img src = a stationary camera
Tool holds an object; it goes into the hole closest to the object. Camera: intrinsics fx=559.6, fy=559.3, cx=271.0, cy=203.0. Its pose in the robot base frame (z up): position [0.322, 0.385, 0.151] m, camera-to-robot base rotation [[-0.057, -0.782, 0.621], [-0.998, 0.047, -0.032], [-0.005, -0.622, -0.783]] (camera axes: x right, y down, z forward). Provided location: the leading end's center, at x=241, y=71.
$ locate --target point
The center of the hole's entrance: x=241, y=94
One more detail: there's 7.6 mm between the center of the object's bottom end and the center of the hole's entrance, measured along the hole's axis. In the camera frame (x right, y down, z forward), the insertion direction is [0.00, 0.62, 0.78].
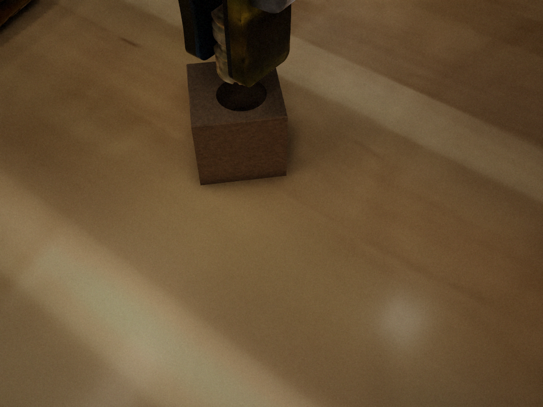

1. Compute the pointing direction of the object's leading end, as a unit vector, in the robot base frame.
[0.02, -0.02, -1.00]
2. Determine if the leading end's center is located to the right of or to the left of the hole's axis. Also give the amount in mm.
right, 0.3 mm
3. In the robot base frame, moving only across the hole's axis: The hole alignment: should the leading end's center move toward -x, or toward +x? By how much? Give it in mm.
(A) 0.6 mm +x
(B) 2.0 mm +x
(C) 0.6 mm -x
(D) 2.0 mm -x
D
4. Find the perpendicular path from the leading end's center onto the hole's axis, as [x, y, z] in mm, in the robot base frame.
[-2.0, 0.3, 0.0]
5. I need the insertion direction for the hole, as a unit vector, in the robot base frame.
[0.00, 0.00, -1.00]
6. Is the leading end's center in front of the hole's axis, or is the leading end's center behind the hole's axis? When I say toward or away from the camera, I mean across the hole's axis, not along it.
behind
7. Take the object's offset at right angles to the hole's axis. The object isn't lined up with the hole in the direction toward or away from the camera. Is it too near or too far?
Too far
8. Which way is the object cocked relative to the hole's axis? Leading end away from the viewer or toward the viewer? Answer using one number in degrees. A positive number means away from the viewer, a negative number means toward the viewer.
1
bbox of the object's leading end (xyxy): [217, 56, 264, 87]
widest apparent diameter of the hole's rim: 51 px
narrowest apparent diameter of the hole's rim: 33 px
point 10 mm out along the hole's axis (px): x=239, y=69
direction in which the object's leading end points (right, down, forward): [0.03, 0.61, 0.80]
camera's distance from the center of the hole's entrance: 18.9 cm
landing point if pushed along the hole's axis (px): x=242, y=89
